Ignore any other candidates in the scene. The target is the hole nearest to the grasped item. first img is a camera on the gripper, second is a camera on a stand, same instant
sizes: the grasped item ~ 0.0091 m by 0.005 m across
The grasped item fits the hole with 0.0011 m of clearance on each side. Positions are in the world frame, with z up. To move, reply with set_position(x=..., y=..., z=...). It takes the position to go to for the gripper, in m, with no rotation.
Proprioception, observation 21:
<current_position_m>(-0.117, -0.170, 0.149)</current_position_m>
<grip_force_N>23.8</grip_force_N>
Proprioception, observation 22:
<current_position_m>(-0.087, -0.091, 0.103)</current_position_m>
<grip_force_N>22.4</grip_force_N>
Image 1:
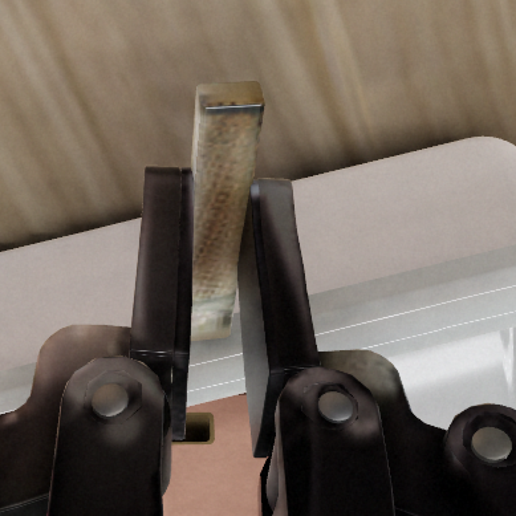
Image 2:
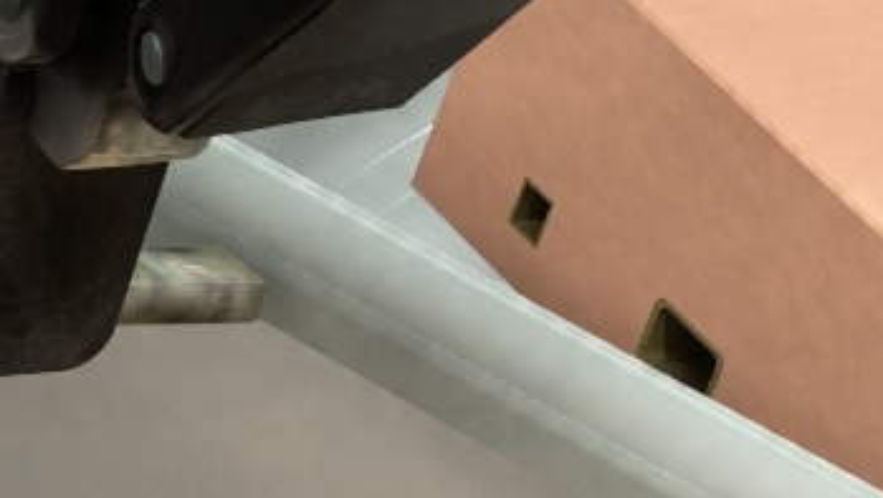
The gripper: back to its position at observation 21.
set_position(x=-0.117, y=-0.170, z=0.149)
